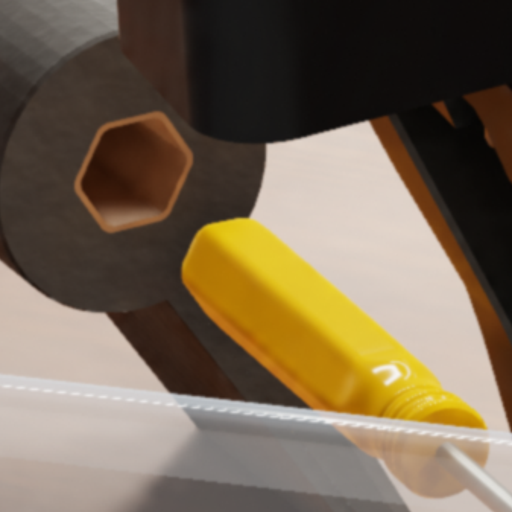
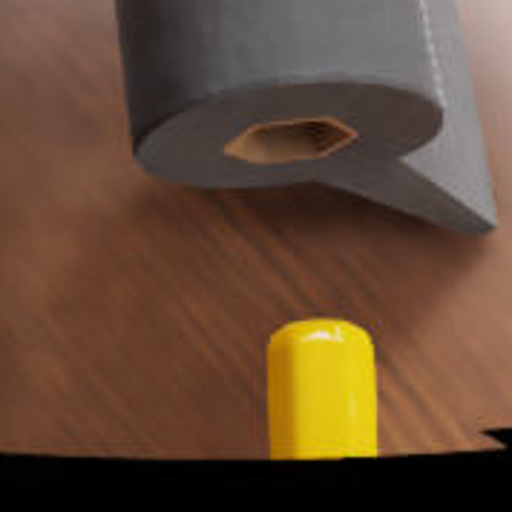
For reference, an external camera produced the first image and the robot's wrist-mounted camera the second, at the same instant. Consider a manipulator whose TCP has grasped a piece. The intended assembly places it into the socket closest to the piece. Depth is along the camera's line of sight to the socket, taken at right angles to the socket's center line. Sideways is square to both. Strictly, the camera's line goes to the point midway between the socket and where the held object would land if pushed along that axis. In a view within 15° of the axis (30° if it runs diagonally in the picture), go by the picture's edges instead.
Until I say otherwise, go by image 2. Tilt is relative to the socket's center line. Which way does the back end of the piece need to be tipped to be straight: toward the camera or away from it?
The back end needs to be tipped away from the camera.
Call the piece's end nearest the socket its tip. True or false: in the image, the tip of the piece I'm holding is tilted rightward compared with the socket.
True
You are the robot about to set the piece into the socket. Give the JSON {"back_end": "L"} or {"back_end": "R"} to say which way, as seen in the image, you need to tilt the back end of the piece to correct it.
{"back_end": "R"}
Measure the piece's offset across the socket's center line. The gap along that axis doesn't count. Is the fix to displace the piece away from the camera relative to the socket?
No
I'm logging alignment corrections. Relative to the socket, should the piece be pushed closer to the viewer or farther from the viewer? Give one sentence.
It should be pushed closer to the viewer.
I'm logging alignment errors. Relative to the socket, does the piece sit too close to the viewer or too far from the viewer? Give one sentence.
It sits too far from the viewer.
